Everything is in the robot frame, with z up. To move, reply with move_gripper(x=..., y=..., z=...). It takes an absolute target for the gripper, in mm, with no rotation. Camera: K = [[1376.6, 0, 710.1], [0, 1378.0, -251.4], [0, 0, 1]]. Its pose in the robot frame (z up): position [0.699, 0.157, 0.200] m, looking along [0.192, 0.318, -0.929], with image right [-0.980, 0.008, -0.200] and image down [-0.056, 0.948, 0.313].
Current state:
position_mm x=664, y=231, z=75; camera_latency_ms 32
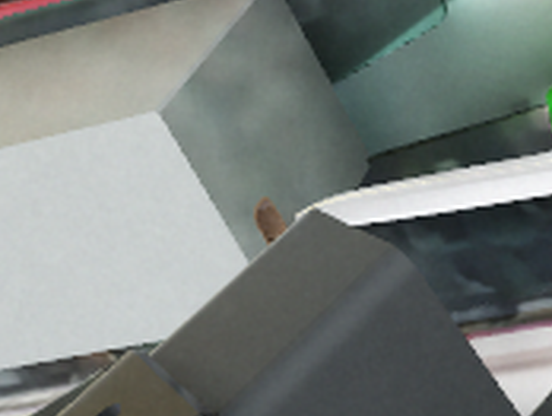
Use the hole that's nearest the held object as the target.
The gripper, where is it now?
x=664, y=231, z=75
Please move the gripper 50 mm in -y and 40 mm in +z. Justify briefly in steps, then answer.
Now at x=664, y=231, z=75
Move by x=0, y=-50, z=40
x: 664 + 0 = 664
y: 231 - 50 = 181
z: 75 + 40 = 115
=> move_gripper(x=664, y=181, z=115)
